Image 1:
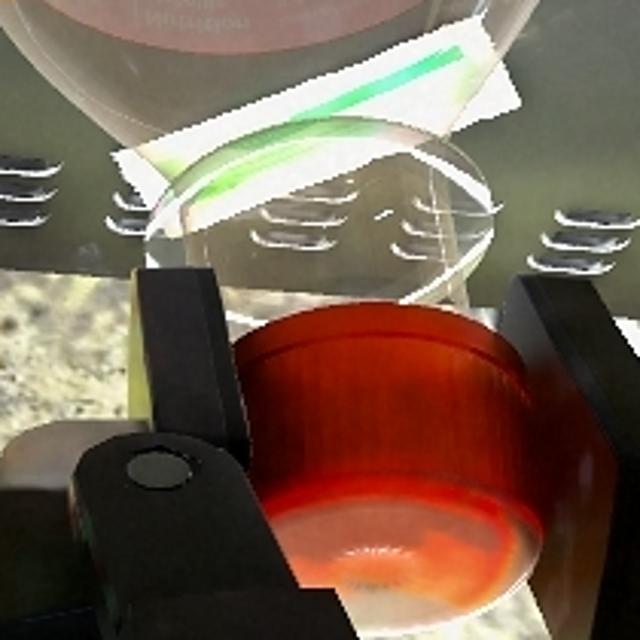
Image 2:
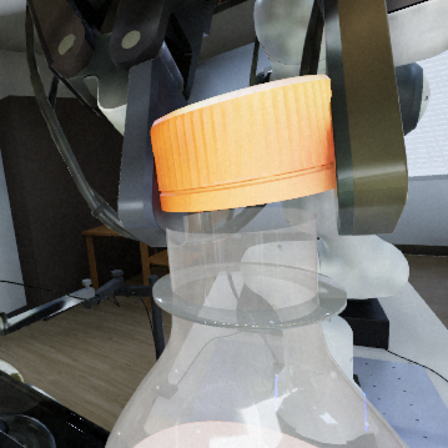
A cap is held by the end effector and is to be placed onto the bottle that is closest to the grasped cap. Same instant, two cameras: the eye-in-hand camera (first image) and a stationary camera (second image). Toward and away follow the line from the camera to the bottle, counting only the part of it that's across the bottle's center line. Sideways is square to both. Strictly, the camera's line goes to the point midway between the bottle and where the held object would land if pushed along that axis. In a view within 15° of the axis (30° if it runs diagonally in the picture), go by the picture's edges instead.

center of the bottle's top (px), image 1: [319, 247]
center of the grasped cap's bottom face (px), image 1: [361, 399]
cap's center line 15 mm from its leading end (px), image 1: [371, 548]
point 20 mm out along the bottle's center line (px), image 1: [346, 425]
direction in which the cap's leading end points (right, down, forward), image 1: [0.01, -0.83, 0.55]
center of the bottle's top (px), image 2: [238, 283]
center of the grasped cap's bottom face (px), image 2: [243, 195]
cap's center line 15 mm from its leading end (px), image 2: [232, 113]
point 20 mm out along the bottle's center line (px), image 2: [232, 182]
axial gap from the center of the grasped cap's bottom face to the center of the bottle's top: 17.5 mm
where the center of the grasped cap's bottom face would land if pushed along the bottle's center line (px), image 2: [247, 284]
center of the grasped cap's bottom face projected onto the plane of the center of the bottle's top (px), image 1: [336, 245]
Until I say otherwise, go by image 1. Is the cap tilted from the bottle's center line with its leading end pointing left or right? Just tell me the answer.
right
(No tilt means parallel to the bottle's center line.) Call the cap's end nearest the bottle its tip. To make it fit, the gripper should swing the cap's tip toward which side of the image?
Left
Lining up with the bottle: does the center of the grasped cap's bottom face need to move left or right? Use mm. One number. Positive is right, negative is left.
-1.6
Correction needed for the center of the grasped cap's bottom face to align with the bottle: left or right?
left
